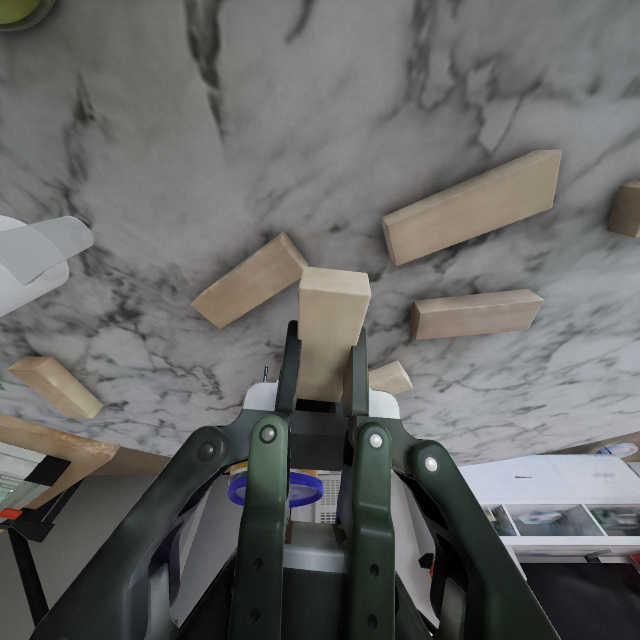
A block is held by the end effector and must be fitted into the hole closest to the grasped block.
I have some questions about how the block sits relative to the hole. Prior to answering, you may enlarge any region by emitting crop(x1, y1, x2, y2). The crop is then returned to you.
crop(200, 220, 430, 450)
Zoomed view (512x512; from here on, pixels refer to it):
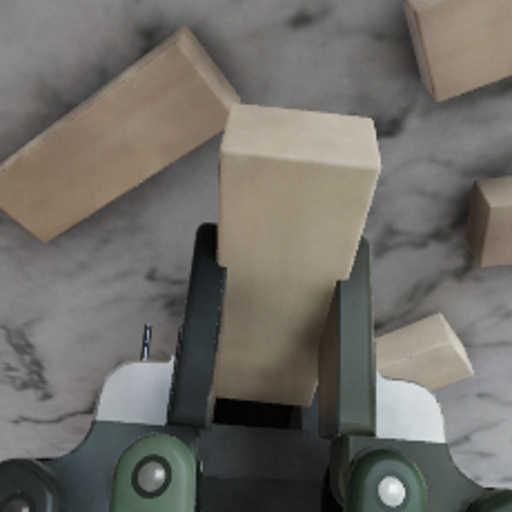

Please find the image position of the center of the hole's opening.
(253, 399)

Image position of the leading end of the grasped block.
(264, 377)

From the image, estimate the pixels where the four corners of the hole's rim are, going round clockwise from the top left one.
(209, 371), (300, 378), (302, 430), (202, 423)

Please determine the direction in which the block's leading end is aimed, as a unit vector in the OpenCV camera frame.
[-0.08, 0.74, 0.67]

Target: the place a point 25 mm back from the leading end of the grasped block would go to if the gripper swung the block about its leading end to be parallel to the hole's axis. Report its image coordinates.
(275, 312)

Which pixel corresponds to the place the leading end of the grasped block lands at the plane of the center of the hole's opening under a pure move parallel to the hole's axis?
(261, 392)

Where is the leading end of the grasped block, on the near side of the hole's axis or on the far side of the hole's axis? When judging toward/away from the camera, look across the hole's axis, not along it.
far side

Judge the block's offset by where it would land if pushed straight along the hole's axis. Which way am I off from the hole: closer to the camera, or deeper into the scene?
Deeper into the scene.

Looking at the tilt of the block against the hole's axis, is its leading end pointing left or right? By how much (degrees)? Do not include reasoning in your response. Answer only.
right, 1 degree

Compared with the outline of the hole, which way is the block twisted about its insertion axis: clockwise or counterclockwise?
It's twisted clockwise.

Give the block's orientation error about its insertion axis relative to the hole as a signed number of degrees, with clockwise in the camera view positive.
2°

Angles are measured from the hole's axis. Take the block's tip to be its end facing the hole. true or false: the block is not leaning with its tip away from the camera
false

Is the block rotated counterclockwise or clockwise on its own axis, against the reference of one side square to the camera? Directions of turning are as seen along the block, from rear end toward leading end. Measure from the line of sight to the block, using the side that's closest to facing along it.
counterclockwise

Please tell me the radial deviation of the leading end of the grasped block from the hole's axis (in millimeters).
3 mm
